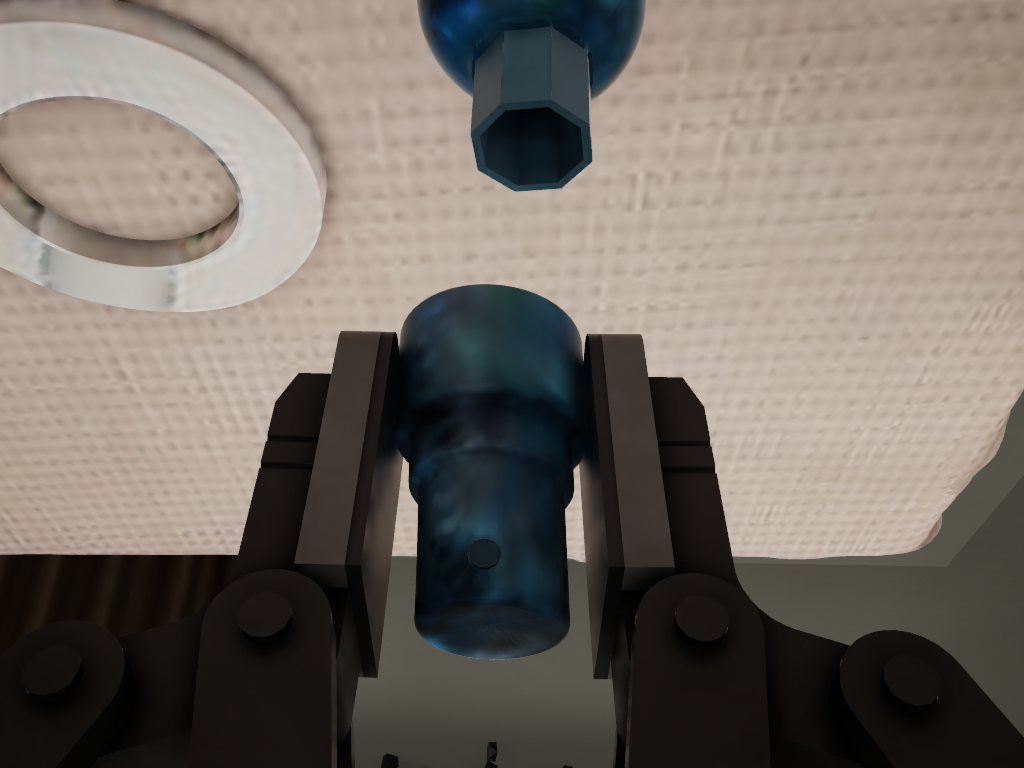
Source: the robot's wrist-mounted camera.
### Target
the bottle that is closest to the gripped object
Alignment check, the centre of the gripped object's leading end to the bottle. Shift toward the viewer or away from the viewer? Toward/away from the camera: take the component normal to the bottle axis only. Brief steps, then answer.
Leading end at (491,341), bottle at (532,148)
Gap along the axis ≈ 34.0 mm
Pushed straight on, it lands at (496,162)
Its miss has a component of 14.5 px away from the viewer
Scale that way ≈ 4.89 px/mm
Offset = 14.5 / 4.89 = 3.0 mm
Answer: toward
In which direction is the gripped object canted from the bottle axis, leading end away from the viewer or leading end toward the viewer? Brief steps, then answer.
If it were straight, the gripped object would be seen about 53° from end-on
It's seen about 50° from end-on
Its tail end leans 53 - 50 = 3° toward the viewer, so its leading end points away from the viewer
Answer: away
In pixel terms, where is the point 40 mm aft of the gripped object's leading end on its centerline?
(483,616)
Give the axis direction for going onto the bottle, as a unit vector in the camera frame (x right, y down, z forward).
[0.01, -0.83, 0.56]
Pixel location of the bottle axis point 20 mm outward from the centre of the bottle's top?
(532,249)
